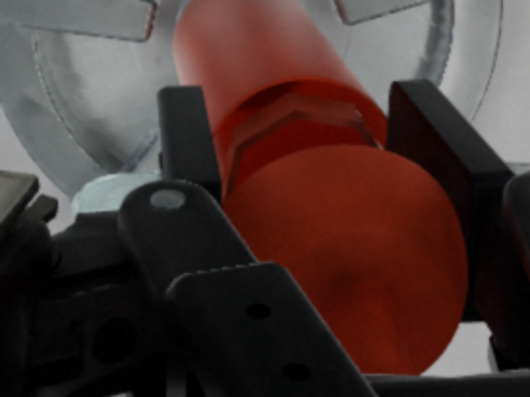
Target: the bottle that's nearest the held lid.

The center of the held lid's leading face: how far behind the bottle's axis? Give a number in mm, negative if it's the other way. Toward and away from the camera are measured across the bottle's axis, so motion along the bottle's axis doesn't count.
-6
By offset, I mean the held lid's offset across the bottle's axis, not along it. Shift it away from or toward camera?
Away
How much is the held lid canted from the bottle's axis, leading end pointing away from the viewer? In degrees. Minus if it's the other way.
-7
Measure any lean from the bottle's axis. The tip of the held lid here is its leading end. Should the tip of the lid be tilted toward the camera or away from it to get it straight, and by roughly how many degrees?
Away from the camera, 7°
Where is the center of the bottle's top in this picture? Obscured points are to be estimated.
[310, 190]
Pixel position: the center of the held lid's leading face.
[330, 254]
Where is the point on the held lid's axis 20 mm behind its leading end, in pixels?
[365, 360]
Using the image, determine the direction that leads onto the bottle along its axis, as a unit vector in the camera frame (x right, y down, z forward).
[0.01, -0.27, 0.96]
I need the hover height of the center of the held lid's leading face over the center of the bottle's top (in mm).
30 mm
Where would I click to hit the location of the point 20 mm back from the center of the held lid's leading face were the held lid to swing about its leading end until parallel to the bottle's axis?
[360, 343]
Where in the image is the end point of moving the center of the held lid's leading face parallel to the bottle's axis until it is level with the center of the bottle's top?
[299, 158]
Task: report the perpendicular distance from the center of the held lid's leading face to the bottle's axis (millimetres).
6 mm
